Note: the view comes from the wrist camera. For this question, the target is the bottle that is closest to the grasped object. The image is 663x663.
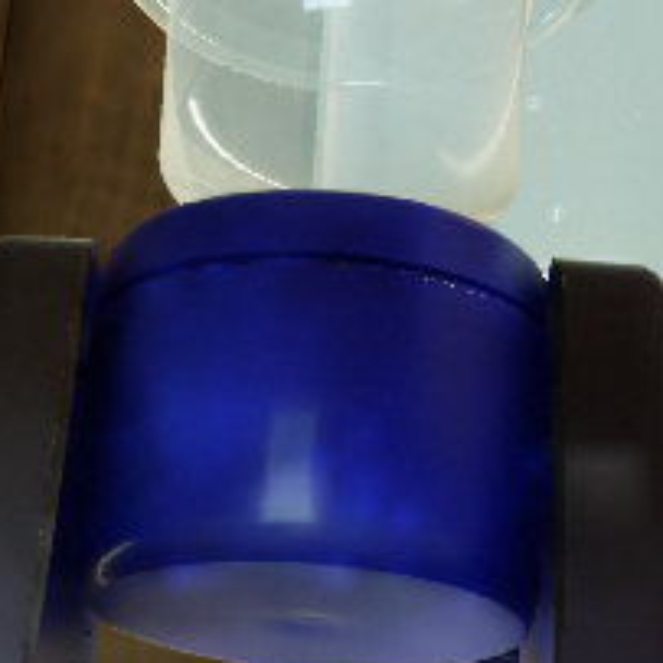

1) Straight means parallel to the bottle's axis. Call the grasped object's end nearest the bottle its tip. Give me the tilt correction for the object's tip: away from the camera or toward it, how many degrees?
Away from the camera, 8°
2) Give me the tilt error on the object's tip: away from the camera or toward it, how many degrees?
Toward the camera, 8°
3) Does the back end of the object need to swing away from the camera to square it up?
No
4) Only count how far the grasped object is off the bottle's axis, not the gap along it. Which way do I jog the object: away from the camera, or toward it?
toward
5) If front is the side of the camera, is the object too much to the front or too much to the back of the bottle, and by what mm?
Too much to the back, 5.9 mm.
